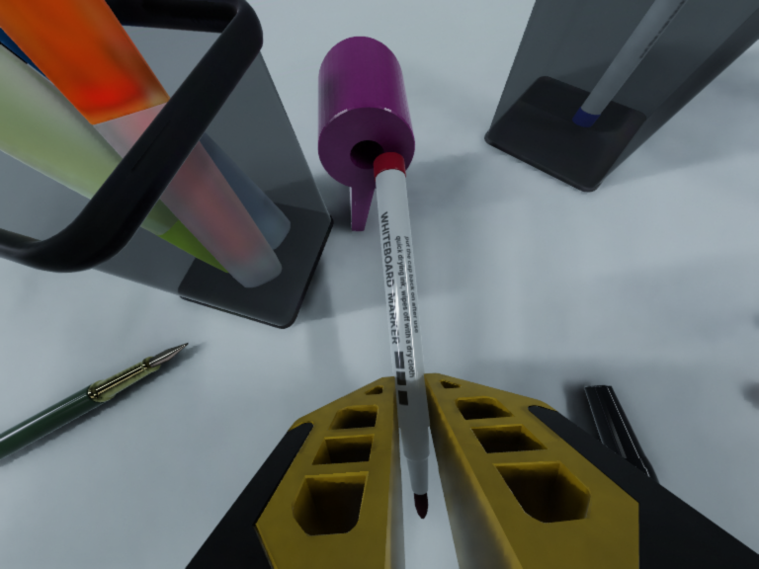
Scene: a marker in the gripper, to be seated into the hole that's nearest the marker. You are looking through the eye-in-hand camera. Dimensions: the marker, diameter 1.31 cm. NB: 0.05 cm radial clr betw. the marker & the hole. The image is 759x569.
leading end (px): [388, 162]
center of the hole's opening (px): [367, 155]
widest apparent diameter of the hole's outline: 34 px
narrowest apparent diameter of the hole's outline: 29 px
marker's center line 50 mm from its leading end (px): [399, 279]
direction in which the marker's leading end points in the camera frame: [-0.08, -0.98, 0.15]
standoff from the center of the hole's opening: 1.9 mm
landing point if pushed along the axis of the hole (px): [388, 158]
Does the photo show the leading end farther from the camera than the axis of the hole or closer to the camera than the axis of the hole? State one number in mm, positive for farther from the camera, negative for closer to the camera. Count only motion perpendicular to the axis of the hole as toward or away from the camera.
3.0
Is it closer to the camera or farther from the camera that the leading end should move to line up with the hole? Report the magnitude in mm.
closer, 3.0 mm
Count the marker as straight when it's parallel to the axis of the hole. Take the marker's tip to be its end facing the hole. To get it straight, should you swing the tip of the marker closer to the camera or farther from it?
farther
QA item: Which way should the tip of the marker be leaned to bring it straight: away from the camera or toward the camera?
The tip should be leaned 11° away from the camera.
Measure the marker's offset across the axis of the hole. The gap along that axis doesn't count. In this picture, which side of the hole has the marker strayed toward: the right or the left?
It has strayed toward the right.
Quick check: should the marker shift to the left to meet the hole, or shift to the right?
It should shift to the left.
